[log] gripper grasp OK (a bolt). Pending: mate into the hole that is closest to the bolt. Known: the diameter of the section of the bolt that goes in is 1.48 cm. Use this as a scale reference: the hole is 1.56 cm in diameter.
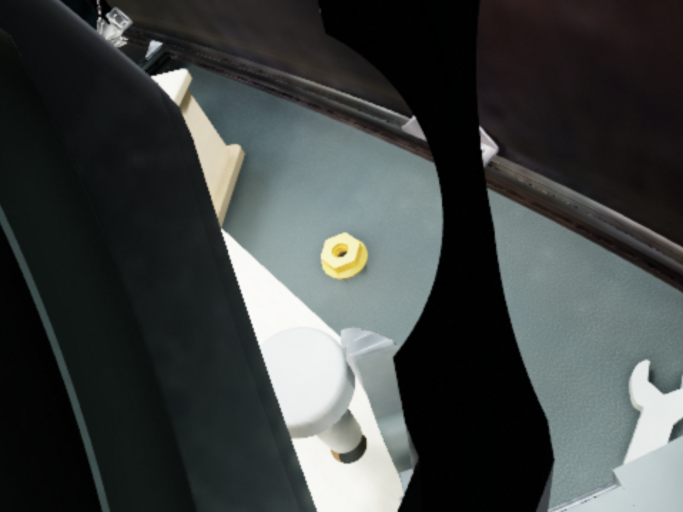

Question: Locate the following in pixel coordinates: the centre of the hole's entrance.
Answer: (348, 445)
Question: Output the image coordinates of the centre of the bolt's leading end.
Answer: (343, 435)
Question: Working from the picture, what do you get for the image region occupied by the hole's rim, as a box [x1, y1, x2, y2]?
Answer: [330, 426, 366, 463]
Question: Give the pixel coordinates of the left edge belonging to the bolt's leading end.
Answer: (325, 437)
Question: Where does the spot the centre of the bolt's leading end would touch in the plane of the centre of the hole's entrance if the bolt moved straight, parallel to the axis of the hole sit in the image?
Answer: (354, 444)
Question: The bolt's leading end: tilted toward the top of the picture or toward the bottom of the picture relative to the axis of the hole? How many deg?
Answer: 5° down
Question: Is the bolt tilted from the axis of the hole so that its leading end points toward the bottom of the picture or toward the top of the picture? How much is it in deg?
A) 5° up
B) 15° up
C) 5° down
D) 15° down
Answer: C
